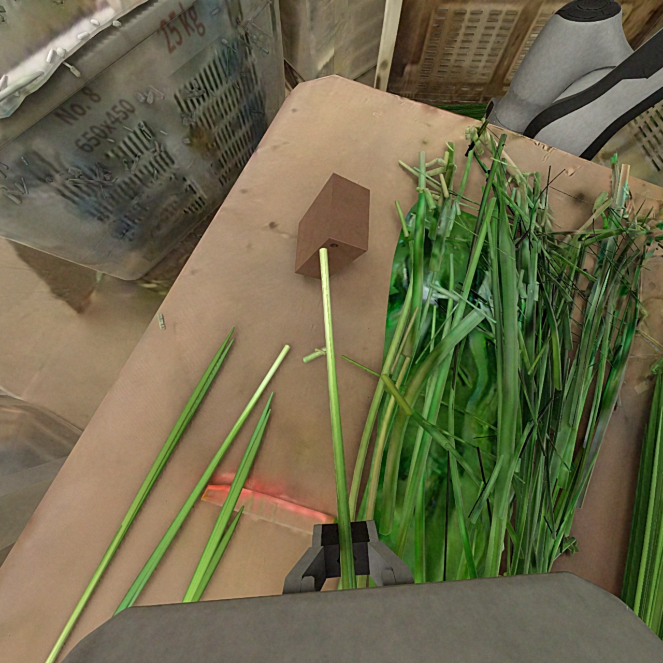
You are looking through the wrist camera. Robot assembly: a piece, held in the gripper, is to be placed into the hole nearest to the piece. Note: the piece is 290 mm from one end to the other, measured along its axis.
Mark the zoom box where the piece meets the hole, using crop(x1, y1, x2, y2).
crop(290, 210, 390, 310)
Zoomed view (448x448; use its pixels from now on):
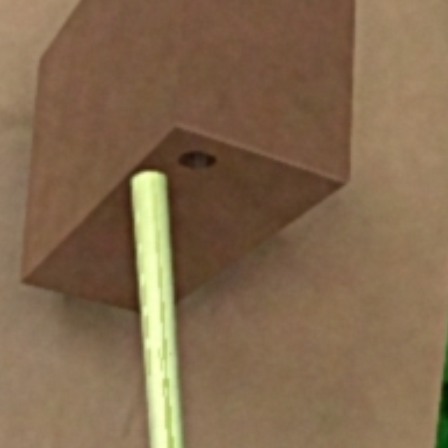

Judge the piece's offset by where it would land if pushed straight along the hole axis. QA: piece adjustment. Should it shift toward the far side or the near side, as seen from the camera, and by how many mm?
Far side, 5.1 mm

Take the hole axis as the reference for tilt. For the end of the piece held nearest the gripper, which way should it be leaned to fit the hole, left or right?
left

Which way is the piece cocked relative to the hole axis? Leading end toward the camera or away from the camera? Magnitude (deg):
Toward, 6.1°

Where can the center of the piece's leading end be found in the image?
(148, 171)

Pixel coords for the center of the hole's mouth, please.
(196, 160)

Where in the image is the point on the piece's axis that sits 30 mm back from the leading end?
(163, 378)

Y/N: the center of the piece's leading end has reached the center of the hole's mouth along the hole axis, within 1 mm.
No

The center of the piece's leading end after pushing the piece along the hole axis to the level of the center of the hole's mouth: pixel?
(150, 138)
